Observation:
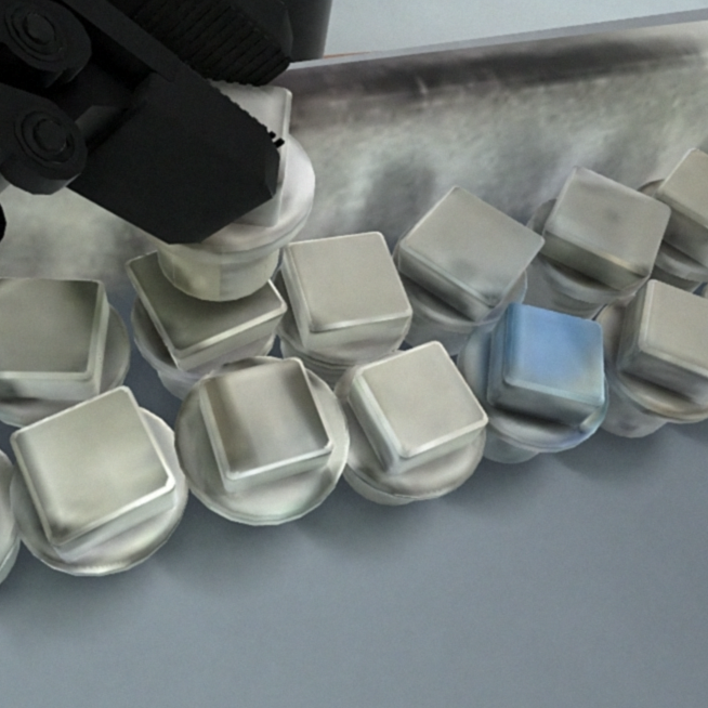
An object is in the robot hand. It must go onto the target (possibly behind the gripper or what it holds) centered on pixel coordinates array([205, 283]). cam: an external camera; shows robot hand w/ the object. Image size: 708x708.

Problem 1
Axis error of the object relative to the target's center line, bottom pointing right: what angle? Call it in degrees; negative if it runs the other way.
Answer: 0
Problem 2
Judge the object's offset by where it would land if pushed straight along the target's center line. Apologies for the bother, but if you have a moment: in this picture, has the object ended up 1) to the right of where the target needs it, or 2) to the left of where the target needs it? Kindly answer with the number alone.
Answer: 1
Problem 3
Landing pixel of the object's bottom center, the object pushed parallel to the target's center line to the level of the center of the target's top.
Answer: [218, 271]
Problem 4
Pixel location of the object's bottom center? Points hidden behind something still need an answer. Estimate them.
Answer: [218, 254]
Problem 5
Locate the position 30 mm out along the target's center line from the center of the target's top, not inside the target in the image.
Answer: [204, 154]
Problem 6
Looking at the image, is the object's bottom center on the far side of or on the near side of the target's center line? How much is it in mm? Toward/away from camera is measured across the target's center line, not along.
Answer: Far side, 2 mm
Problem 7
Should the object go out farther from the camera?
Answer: No
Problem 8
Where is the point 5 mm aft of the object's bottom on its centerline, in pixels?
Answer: [218, 235]
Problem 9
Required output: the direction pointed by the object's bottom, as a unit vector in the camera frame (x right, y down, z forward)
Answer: [-0.10, 0.53, 0.84]
